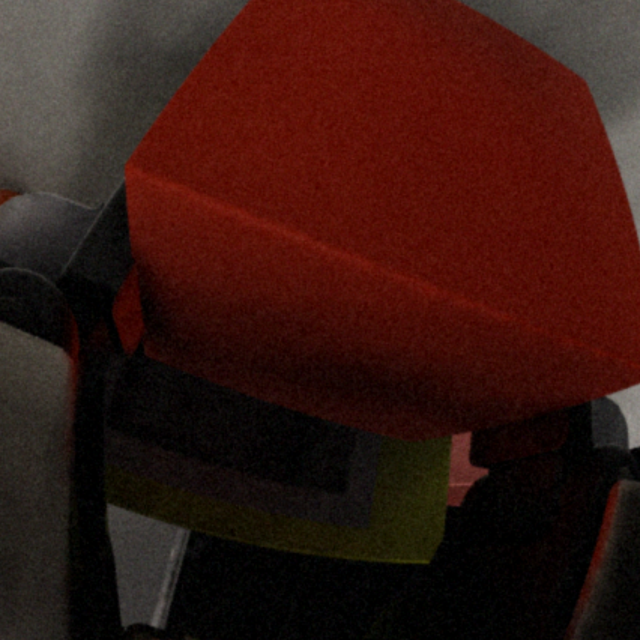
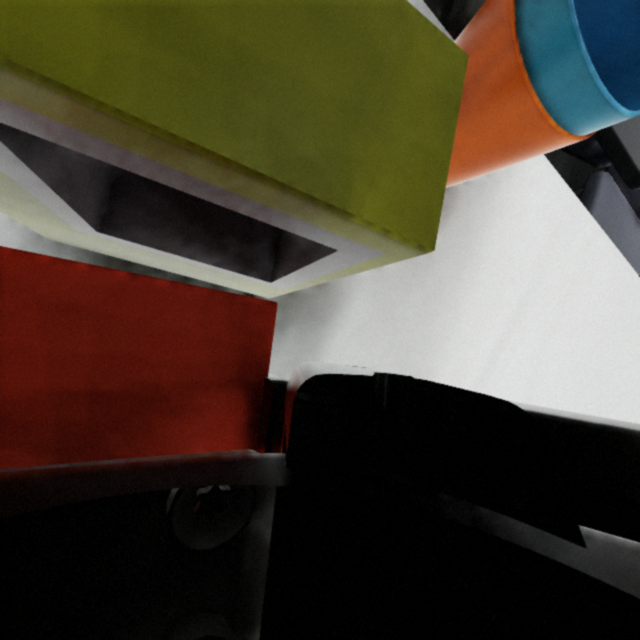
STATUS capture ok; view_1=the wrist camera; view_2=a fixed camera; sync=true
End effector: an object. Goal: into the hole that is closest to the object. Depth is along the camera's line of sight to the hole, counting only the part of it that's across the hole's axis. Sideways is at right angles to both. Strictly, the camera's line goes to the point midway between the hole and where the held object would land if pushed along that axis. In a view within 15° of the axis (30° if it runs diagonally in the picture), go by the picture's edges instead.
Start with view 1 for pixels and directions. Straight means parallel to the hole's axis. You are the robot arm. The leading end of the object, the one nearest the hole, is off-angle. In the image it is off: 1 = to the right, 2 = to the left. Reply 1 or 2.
1
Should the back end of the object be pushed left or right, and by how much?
Right, 4.9°
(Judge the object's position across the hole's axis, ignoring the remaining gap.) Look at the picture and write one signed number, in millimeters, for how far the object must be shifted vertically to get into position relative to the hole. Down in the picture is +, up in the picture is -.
+10.1 mm
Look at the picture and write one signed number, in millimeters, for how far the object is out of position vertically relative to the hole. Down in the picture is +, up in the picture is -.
-10.1 mm
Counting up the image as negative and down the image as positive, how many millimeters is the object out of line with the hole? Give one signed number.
-10.1 mm
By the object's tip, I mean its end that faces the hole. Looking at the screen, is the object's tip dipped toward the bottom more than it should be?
No
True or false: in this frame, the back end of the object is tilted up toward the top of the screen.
False
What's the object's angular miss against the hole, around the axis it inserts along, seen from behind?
2.2 degrees clockwise
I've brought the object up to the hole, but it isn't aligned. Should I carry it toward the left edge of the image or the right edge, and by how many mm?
The left edge, 9.0 mm
